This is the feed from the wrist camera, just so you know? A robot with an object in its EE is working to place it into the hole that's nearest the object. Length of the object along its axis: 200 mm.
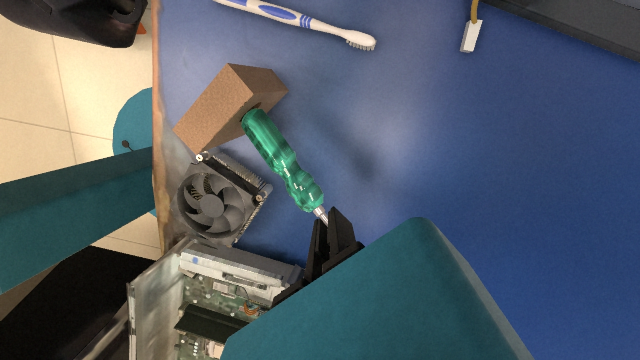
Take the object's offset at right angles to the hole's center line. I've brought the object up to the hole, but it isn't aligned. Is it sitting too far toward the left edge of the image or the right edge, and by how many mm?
The left edge, 2.4 mm
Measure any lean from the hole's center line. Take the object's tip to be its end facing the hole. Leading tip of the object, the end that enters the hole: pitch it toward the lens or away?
Toward the lens
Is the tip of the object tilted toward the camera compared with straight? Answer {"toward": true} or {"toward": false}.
{"toward": false}
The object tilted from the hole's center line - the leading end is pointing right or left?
Right
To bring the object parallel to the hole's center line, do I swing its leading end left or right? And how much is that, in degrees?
Left, 4°
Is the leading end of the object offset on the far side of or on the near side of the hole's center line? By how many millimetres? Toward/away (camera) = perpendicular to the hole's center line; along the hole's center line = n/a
Unclear from this view: somewhere between 14.0 mm to the near side and 2.0 mm to the far side. I'd look again from closer, or from another side.
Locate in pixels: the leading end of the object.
(249, 115)
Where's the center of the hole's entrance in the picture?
(250, 112)
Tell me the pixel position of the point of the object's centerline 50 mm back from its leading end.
(284, 161)
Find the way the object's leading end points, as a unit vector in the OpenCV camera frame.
[-0.60, -0.79, 0.08]
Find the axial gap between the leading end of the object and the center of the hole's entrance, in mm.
1.9 mm
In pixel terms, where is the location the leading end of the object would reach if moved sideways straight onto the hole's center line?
(252, 113)
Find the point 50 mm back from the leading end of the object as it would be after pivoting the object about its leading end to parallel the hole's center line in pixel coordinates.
(288, 159)
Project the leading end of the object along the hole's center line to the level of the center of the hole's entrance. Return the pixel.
(248, 113)
